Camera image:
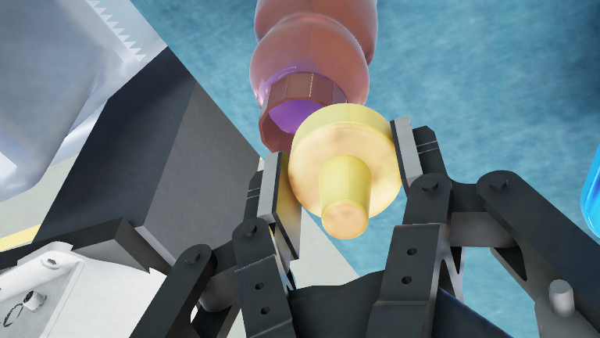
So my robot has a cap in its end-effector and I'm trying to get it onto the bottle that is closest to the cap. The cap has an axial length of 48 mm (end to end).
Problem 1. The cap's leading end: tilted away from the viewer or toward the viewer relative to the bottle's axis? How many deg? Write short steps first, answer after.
Leading end at [345, 151]
30 mm back along its center line: [345, 192]
If it were straight, that would be at [342, 209]
The difference has a component of 15.6 px toward the viewer
At about 2.0 px/mm, that's 15.6 / 2.0 = 7.8 mm
Its tail end leans asin(7.8 / 30) = 15° that way, so its leading end points away from the viewer
Answer: 15° away

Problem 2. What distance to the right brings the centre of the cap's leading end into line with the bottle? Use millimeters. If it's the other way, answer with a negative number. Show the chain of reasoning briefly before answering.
Leading end at [345, 151], bottle at [302, 132]
Gap along the axis ≈ 9.9 mm
Pushed straight on, it lands at [346, 134]
Its miss has a component of 44.0 px to the right
Scale that way ≈ 2.54 px/mm
Offset = 44.0 / 2.54 = 17.3 mm
Answer: -17.3
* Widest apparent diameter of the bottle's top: 88 px
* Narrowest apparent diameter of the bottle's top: 66 px
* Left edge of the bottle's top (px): [258, 128]
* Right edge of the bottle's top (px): [346, 136]
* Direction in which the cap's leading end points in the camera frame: [0.07, -0.49, 0.87]
